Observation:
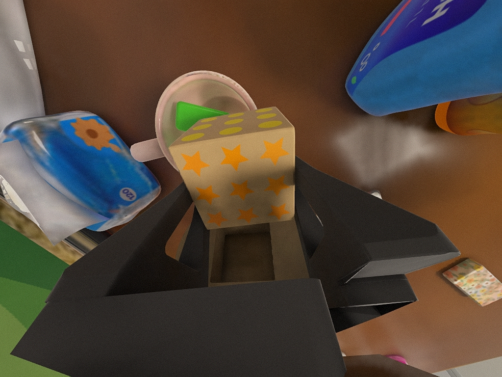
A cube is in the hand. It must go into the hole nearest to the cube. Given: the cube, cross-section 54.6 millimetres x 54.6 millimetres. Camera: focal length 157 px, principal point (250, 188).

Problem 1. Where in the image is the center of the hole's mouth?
(242, 247)

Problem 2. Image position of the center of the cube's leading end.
(249, 197)

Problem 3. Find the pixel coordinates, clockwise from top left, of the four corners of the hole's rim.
(217, 223), (269, 219), (275, 280), (209, 283)

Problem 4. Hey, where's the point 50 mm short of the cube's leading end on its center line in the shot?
(235, 129)

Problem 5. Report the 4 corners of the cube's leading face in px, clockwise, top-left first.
(219, 182), (280, 174), (294, 220), (206, 230)

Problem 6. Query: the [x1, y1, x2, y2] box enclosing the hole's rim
[209, 219, 275, 283]

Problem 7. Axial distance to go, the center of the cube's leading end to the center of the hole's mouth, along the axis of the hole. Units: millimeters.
Can't tell exactly from this far: roughly 51 to 68 mm. A closer look would settle it.

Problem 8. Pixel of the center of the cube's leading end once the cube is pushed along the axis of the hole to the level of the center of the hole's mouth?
(256, 228)

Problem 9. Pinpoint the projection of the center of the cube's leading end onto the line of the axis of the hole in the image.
(229, 222)

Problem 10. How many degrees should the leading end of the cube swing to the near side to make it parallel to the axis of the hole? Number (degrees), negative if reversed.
-16

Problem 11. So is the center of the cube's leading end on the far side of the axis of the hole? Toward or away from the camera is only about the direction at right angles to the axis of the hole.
Yes

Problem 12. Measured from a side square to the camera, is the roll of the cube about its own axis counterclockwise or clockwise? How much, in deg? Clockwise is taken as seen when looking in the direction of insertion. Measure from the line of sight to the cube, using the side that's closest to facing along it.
Clockwise, 7°

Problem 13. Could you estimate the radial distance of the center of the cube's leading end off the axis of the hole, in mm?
24 mm
